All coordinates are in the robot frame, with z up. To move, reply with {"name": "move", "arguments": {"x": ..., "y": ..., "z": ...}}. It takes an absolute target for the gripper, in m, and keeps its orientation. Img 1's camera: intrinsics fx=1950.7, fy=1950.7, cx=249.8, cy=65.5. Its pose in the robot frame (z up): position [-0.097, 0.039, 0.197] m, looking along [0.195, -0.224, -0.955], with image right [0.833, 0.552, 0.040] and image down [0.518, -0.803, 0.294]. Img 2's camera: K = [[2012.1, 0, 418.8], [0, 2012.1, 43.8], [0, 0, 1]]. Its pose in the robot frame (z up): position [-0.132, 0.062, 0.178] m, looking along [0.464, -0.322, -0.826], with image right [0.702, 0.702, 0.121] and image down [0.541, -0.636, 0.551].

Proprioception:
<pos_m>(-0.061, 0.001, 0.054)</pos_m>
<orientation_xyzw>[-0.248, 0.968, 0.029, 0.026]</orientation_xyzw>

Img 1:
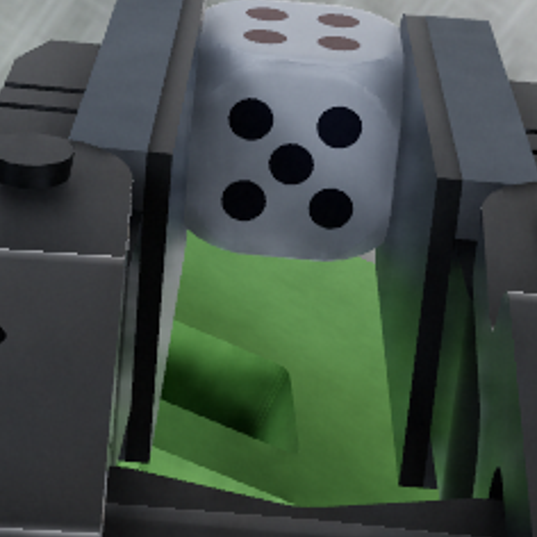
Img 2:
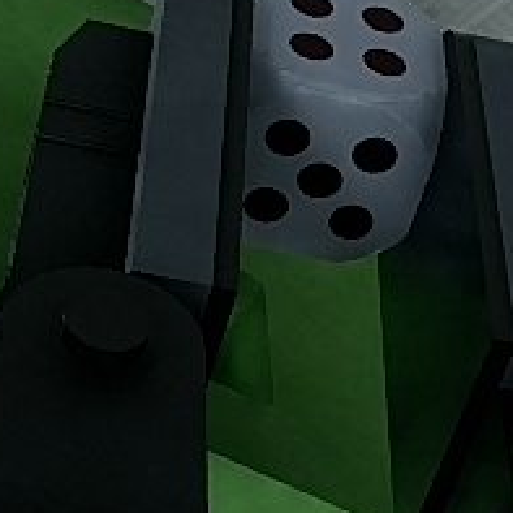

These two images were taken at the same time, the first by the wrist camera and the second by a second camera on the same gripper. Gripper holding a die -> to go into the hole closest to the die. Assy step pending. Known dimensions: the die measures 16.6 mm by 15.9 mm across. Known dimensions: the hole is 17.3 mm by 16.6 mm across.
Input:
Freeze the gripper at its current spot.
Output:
{"name": "move", "arguments": {"x": -0.061, "y": 0.001, "z": 0.054}}
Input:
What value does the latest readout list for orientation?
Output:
[-0.248, 0.968, 0.029, 0.026]
